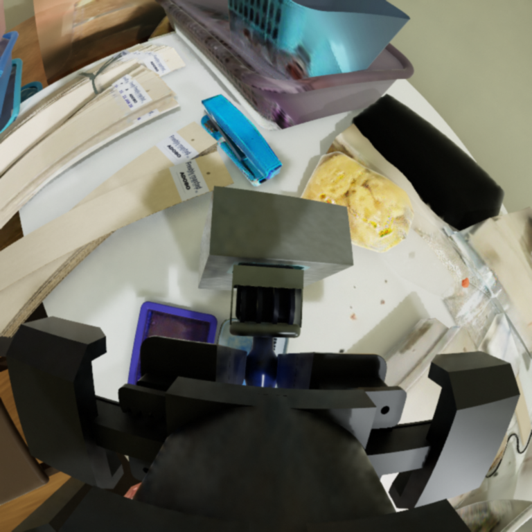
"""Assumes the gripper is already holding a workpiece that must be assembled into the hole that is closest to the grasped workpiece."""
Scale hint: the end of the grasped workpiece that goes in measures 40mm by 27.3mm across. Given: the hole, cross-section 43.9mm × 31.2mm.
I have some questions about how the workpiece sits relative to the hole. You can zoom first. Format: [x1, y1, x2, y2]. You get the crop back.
[170, 200, 440, 470]
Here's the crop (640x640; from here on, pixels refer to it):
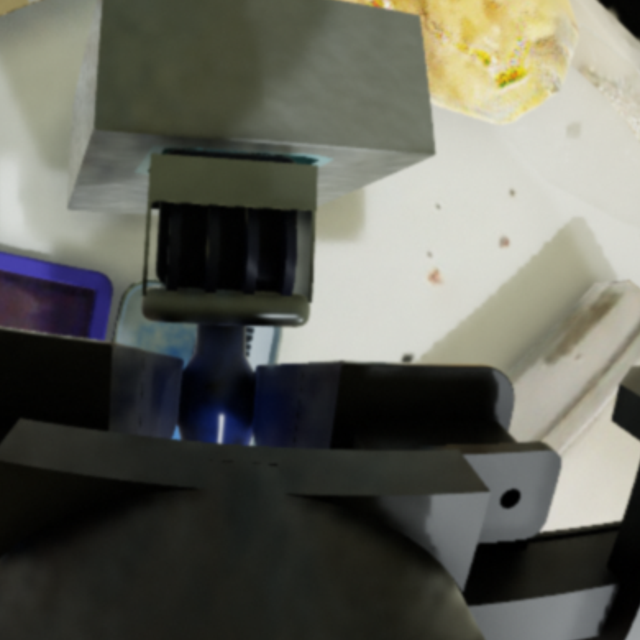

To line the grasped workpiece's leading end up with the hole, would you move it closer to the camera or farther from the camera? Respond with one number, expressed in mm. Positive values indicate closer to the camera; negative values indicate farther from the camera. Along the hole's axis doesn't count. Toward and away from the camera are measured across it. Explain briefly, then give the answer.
Leading end at (230, 155), hole at (230, 166)
Gap along the axis ≈ 2.4 mm
Pushed straight in, it lands at (230, 145)
Its miss has a component of 20.1 px closer to the camera
Scale that way ≈ 0.95 px/mm
Offset = 20.1 / 0.95 = 21.2 mm
=> -21.2

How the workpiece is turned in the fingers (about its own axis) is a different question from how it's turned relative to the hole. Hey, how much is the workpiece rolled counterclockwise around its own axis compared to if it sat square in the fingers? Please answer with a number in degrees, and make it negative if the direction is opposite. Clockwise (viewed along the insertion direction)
-6

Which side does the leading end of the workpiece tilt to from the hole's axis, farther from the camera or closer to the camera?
closer

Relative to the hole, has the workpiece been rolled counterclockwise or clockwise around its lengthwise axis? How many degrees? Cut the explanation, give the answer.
10° counterclockwise

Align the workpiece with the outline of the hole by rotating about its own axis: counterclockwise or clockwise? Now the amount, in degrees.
10° clockwise

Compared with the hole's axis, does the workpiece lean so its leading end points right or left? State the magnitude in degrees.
3° right
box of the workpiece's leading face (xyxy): [166, 145, 298, 163]
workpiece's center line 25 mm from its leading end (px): (225, 253)
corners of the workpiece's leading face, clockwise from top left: (167, 145), (298, 154), (286, 163), (166, 155)
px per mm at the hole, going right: 3.5
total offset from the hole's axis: 21.3 mm
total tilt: 6°
